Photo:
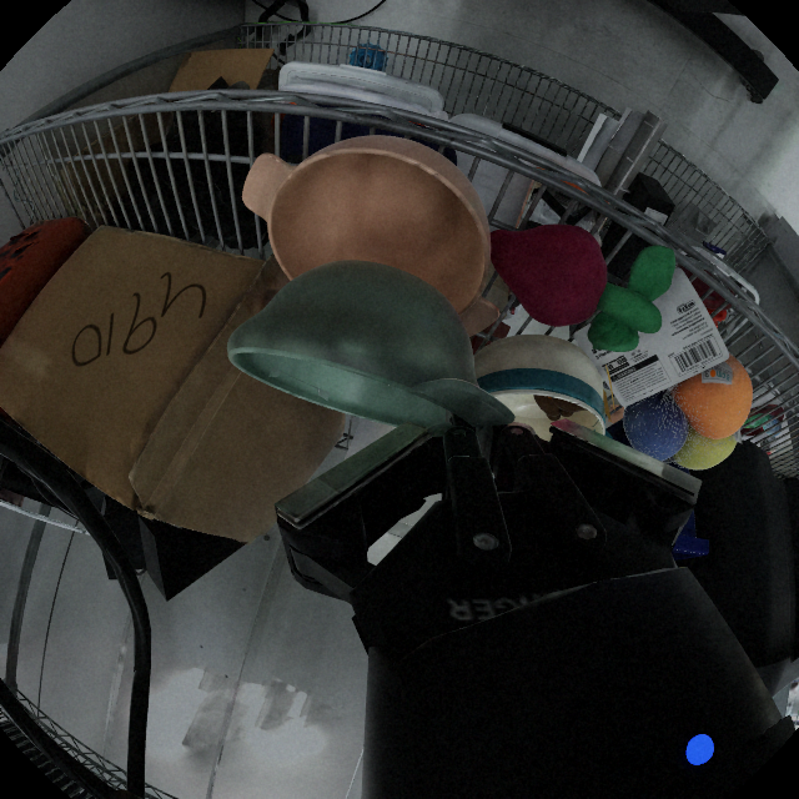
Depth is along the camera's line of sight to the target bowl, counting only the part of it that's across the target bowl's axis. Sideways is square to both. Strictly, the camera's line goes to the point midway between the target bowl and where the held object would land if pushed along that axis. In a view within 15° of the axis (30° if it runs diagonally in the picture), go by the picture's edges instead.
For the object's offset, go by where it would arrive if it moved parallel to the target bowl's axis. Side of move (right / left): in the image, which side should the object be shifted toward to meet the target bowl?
Left
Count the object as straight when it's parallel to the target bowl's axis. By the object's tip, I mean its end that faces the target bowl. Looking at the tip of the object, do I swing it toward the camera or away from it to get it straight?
Away
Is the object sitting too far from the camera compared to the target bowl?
Yes
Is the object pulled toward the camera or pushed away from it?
pushed
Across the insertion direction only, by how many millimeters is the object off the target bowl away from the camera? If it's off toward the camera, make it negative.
+8 mm
